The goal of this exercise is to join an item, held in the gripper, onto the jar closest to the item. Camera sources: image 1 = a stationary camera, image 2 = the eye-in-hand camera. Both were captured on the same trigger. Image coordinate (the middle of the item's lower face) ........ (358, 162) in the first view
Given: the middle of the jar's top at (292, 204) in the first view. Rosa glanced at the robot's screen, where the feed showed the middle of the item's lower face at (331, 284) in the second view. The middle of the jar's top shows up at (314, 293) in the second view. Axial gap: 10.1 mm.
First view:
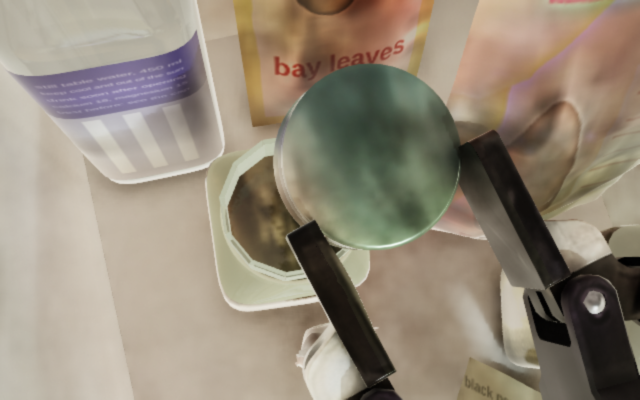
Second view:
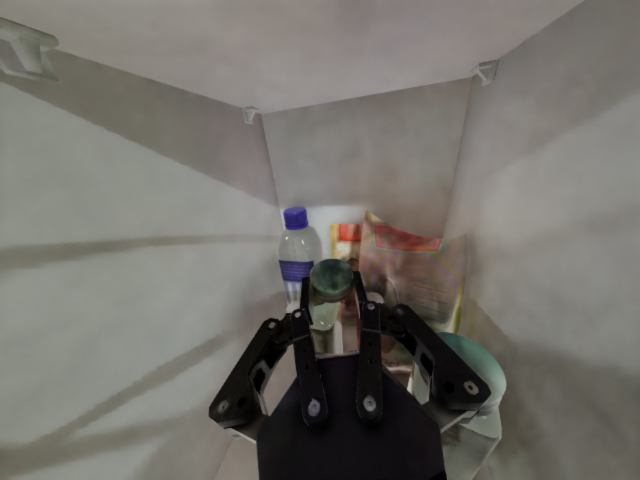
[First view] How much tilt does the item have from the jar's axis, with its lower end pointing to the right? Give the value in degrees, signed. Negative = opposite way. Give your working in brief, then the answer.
Lower end at (358, 162)
10 mm back along its center line: (368, 159)
If it were straight, that would be at (363, 151)
The difference has a component of 4.0 px to the right
At about 4.09 px/mm, that's 4.0 / 4.09 = 1.0 mm
Its top leans asin(1.0 / 10) = 6° that way, so its lower end points to the left
Answer: -6
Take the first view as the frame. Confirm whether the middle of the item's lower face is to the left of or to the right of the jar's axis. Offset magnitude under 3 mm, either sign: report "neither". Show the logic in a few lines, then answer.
Lower end at (358, 162), jar at (292, 204)
Gap along the axis ≈ 10.1 mm
Pushed straight on, it lands at (353, 171)
Its miss has a component of 60.9 px to the right
Scale that way ≈ 3.68 px/mm
Offset = 60.9 / 3.68 = 16.5 mm
Answer: Right
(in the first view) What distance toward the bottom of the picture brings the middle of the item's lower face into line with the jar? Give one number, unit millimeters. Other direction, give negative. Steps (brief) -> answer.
Lower end at (358, 162), jar at (292, 204)
Gap along the axis ≈ 10.1 mm
Pushed straight on, it lands at (353, 171)
Its miss has a component of 33.4 px toward the top of the picture
Scale that way ≈ 3.6 px/mm
Offset = 33.4 / 3.6 = 9.3 mm
Answer: 9.3
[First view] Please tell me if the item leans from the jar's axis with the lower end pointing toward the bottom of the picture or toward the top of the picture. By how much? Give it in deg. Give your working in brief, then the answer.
Lower end at (358, 162)
10 mm back along its center line: (368, 159)
If it were straight, that would be at (363, 151)
The difference has a component of 7.4 px toward the bottom of the picture
At about 3.98 px/mm, that's 7.4 / 3.98 = 1.9 mm
Its top leans asin(1.9 / 10) = 11° that way, so its lower end points toward the top of the picture
Answer: 11 degrees up
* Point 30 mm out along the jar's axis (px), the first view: (297, 177)
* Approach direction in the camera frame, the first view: [-0.08, 0.20, 0.98]
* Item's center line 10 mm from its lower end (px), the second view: (331, 277)
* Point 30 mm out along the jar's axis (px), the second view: (311, 269)
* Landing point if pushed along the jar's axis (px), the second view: (332, 291)
